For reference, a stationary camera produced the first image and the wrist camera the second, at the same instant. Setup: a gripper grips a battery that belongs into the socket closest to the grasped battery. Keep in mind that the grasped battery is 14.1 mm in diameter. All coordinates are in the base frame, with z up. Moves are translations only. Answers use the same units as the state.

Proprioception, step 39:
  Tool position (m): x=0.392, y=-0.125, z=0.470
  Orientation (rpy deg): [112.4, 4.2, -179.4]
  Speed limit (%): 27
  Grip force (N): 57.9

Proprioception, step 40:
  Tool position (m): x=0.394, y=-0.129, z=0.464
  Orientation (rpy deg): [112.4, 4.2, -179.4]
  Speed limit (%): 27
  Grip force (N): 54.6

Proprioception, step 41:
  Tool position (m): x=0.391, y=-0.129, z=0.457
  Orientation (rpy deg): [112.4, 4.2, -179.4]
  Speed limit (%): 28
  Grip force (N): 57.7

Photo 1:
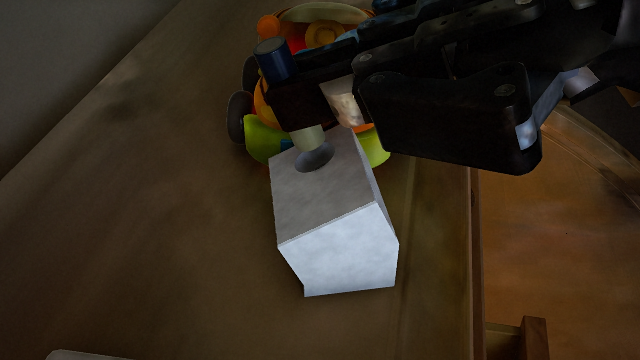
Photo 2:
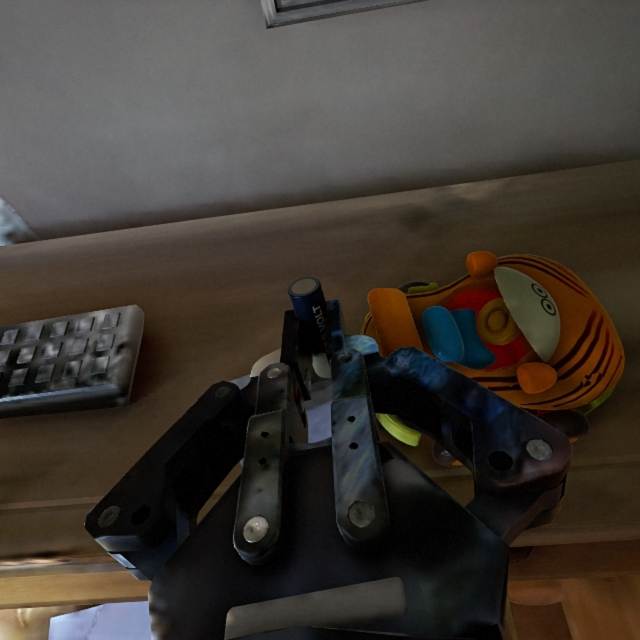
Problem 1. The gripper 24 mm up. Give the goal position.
x=0.391, y=-0.129, z=0.481
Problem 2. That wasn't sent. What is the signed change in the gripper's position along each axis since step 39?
x=-0.001, y=-0.004, z=-0.013
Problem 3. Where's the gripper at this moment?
x=0.391, y=-0.129, z=0.457
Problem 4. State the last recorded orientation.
[112.4, 4.2, -179.4]
